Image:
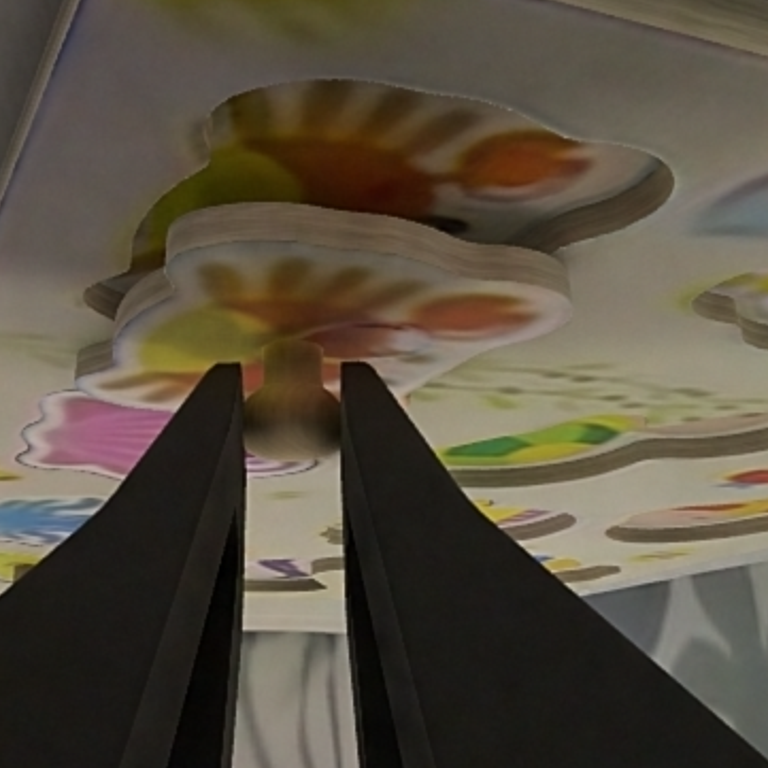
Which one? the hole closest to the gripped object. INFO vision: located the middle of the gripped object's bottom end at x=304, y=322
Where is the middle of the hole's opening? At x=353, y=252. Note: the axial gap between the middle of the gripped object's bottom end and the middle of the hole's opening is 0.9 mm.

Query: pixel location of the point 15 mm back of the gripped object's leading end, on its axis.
x=303, y=456

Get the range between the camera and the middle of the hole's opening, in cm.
10.6 cm

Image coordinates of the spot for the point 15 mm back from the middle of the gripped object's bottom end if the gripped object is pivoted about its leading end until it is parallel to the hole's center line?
x=305, y=456

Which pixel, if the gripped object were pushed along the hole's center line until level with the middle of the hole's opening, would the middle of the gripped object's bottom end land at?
x=304, y=315

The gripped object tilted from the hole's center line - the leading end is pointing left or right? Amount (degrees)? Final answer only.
Right, 1 degree

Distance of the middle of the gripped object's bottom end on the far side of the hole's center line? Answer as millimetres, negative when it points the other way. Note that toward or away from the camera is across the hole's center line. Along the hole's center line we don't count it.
18

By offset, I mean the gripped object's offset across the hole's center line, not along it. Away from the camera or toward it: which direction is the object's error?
Away from the camera.

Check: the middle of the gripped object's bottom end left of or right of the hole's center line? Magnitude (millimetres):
Left, 5 mm
